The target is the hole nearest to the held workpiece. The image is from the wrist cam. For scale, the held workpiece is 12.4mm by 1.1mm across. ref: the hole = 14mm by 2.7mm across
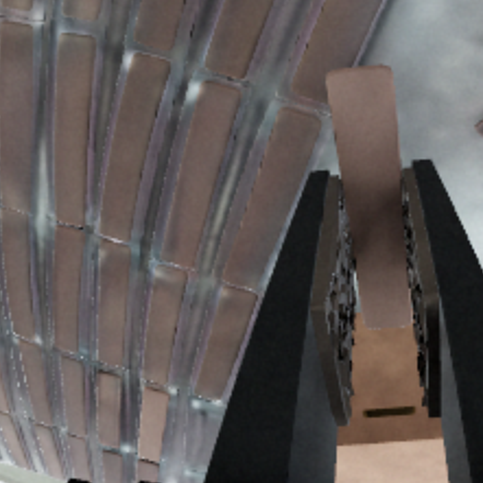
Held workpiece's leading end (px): (388, 328)
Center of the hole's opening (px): (389, 412)
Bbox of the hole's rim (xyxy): [365, 406, 412, 417]
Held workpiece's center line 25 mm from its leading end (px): (379, 247)
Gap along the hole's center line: 3.03 cm
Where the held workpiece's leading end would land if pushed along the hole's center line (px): (396, 401)

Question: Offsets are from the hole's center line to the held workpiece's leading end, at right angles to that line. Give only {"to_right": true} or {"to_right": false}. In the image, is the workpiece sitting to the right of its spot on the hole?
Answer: {"to_right": true}

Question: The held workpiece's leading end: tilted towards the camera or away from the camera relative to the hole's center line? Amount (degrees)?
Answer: 0°

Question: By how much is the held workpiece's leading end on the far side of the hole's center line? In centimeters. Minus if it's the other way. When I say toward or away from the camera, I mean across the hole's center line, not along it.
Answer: 0.37

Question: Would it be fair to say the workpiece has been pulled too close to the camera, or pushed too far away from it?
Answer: pushed
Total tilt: 0°
